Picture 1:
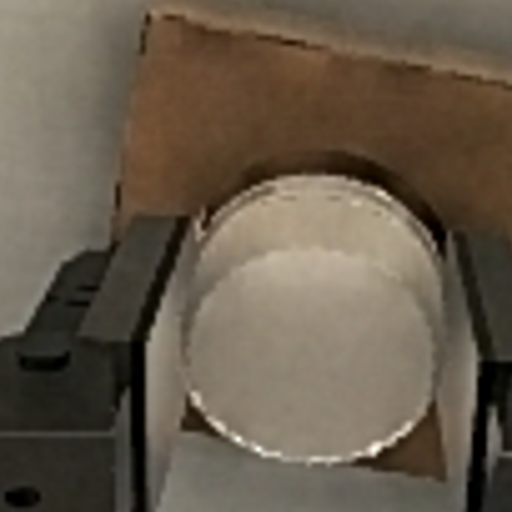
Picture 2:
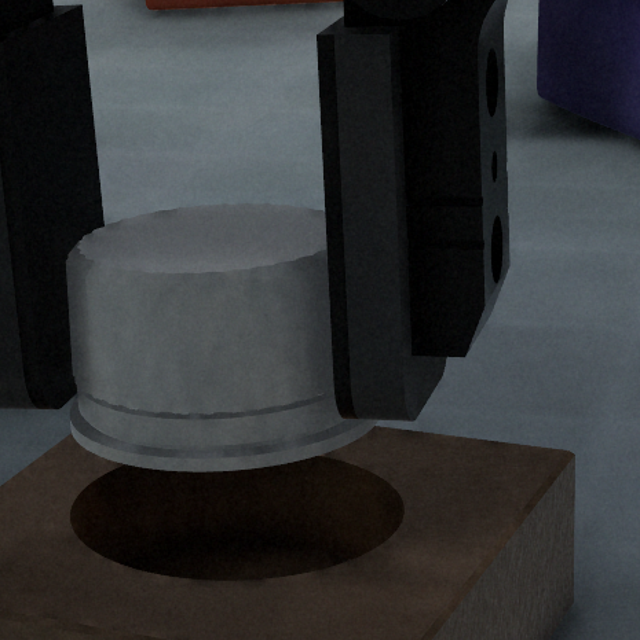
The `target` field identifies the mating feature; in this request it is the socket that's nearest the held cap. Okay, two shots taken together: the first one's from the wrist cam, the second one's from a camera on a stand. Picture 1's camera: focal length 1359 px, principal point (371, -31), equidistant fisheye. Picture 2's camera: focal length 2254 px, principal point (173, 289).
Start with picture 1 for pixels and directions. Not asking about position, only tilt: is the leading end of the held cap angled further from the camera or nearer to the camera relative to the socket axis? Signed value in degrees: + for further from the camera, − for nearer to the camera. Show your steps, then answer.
Leading end at (317, 297)
10 mm back along its center line: (315, 330)
If it were straight, that would be at (311, 329)
The difference has a component of 0.5 px further from the camera
At about 7.99 px/mm, that's 0.5 / 7.99 = 0.1 mm
Its tail end leans asin(0.1 / 10) = 1° that way, so its leading end points nearer to the camera
Final answer: -1

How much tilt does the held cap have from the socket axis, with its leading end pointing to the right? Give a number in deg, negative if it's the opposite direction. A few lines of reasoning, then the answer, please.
Leading end at (317, 297)
10 mm back along its center line: (315, 330)
If it were straight, that would be at (311, 329)
The difference has a component of 3.7 px to the right
At about 8.82 px/mm, that's 3.7 / 8.82 = 0.4 mm
Its tail end leans asin(0.4 / 10) = 2° that way, so its leading end points to the left
Final answer: -2

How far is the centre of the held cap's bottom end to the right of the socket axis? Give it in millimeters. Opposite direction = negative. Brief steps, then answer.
Leading end at (317, 297), socket at (321, 277)
Gap along the axis ≈ 10.9 mm
Pushed straight in, it lands at (323, 266)
Its miss has a component of 0.3 px to the right
Scale that way ≈ 7.8 px/mm
Offset = 0.3 / 7.8 = 0.0 mm
Final answer: 0.0
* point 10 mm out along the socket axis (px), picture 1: (315, 306)
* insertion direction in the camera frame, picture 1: [0.03, -0.14, 0.99]
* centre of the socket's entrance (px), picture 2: (236, 508)
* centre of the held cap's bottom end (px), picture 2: (225, 414)
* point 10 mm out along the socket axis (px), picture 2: (232, 417)
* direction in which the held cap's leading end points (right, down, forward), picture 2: [0.08, 0.96, 0.28]
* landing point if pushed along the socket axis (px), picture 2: (229, 514)
